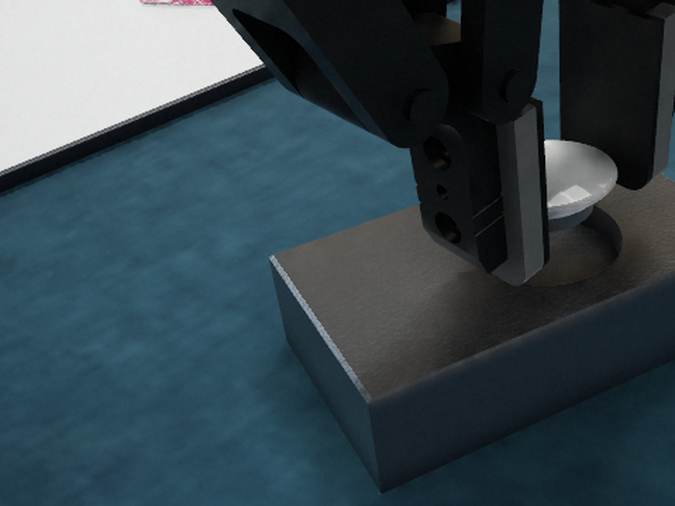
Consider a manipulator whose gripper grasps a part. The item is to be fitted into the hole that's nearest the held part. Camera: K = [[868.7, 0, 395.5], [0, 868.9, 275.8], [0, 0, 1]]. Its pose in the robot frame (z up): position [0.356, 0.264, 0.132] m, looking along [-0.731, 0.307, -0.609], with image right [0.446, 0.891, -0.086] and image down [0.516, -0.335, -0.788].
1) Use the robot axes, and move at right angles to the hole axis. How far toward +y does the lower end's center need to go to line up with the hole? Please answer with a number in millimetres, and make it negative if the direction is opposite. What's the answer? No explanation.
1
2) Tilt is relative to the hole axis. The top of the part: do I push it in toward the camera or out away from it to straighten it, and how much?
In toward the camera, 3 degrees
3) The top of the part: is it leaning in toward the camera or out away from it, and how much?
Out away from the camera, 3 degrees
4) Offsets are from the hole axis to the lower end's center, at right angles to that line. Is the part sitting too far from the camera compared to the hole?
No
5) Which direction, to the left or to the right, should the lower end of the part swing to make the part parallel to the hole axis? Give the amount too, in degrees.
4 degrees left
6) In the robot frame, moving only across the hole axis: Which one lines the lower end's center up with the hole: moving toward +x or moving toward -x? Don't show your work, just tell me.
-x
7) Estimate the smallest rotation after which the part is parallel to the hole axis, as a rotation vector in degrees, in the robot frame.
[-2, 5, 0]
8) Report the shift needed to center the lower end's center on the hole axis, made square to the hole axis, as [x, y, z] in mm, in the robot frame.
[-2.3, 1.2, 0.0]
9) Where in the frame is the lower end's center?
(544, 207)
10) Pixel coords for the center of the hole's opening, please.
(541, 236)
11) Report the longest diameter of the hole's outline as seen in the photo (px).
159
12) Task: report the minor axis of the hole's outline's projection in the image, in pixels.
91
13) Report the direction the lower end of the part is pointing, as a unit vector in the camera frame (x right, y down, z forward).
[0.15, 0.82, 0.56]
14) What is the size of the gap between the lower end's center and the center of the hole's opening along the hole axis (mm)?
9
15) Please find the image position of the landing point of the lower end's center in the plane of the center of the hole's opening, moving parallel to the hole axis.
(543, 244)
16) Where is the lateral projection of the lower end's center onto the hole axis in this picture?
(542, 200)
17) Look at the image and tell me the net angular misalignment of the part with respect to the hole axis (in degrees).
5
